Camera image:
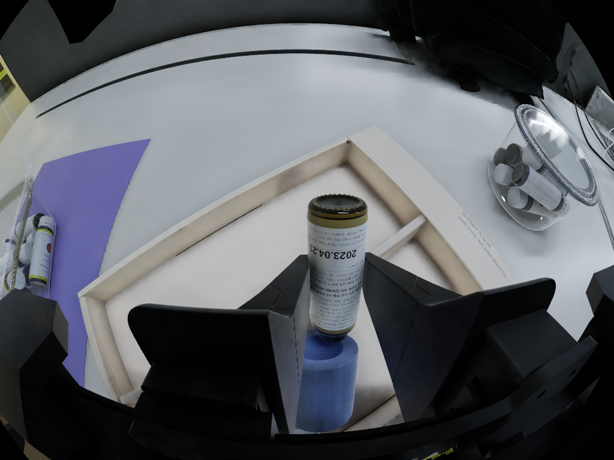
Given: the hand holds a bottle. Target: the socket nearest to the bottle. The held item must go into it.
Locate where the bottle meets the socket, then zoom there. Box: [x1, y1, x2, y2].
[230, 140, 510, 420]
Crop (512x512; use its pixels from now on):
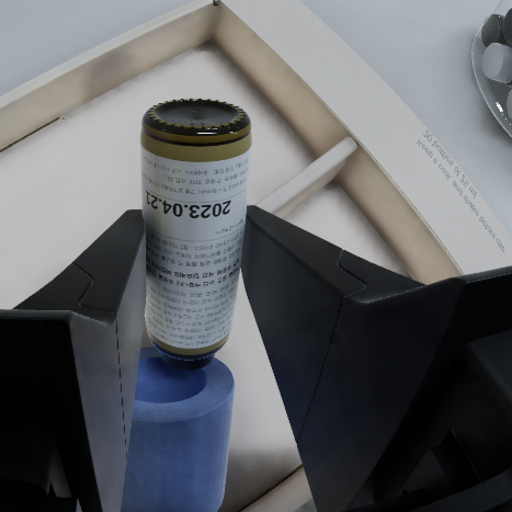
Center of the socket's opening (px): (161, 378)
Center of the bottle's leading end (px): (187, 349)
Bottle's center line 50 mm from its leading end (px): (194, 196)
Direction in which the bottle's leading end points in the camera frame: [0.03, 0.91, 0.41]
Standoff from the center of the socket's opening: 3.3 mm
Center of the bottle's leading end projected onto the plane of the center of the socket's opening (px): (187, 359)
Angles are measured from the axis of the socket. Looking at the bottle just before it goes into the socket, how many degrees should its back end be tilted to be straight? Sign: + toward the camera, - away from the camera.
-20°
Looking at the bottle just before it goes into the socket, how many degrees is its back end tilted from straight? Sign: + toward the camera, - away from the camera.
+20°
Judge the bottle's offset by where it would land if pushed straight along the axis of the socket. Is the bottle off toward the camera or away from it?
away
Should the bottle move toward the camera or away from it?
toward
